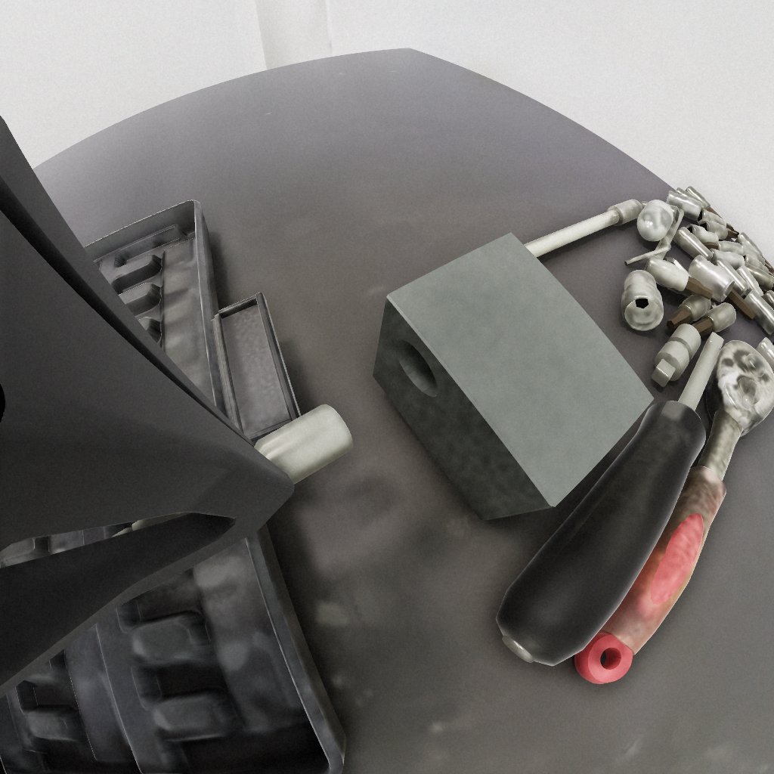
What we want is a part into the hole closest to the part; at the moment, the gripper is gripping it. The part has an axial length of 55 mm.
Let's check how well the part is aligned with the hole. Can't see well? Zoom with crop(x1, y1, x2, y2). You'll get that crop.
crop(240, 260, 510, 530)
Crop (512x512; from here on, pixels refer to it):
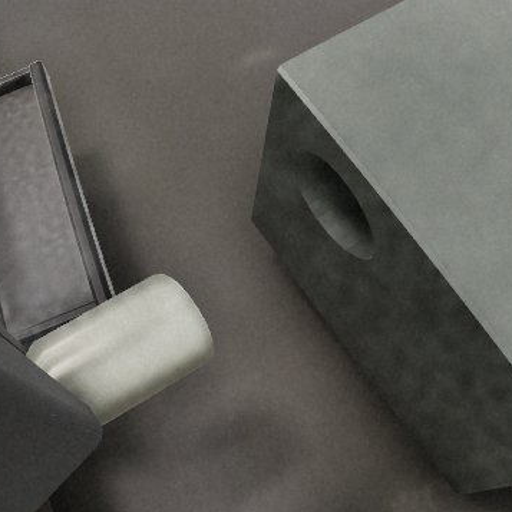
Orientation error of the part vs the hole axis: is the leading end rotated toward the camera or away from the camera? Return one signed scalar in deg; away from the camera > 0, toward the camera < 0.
8
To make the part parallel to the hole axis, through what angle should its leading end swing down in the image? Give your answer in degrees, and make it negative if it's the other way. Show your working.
Leading end at (189, 312)
10 mm back along its center line: (112, 359)
If it were straight, that would be at (112, 361)
The difference has a component of 2.5 px up in the image
At about 9.35 px/mm, that's 2.5 / 9.35 = 0.3 mm
Its tail end leans asin(0.3 / 10) = 2° that way, so its leading end points down in the image
Answer: -2
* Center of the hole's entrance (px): (331, 204)
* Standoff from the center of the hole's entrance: 21.1 mm
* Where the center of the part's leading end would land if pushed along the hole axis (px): (339, 216)
